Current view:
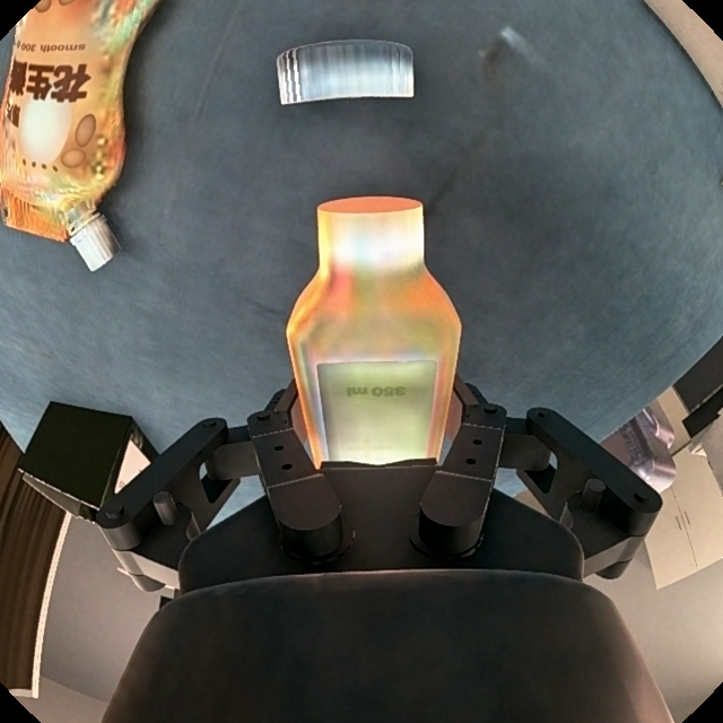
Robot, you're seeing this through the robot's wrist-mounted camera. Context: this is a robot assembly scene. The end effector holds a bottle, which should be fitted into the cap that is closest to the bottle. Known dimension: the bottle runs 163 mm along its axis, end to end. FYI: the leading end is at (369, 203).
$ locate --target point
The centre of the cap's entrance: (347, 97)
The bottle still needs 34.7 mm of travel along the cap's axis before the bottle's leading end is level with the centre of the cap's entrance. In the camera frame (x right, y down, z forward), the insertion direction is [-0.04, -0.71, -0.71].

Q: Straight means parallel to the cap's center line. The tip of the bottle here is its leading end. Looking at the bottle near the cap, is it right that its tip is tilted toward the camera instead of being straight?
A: No
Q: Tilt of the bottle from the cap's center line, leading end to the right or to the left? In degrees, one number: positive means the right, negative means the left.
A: 0
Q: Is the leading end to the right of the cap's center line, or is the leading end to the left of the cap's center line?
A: right
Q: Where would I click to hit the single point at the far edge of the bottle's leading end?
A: (368, 196)
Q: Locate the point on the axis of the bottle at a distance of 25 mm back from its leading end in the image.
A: (372, 275)
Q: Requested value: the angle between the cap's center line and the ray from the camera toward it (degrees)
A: 89
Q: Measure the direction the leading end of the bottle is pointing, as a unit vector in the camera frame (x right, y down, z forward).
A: [-0.04, -0.81, -0.59]
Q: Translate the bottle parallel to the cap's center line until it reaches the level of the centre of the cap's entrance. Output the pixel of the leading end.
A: (365, 96)
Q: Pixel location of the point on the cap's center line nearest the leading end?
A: (353, 195)
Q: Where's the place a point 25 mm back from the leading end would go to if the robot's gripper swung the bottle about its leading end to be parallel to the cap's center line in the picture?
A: (372, 270)
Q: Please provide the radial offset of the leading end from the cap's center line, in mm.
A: 11.6
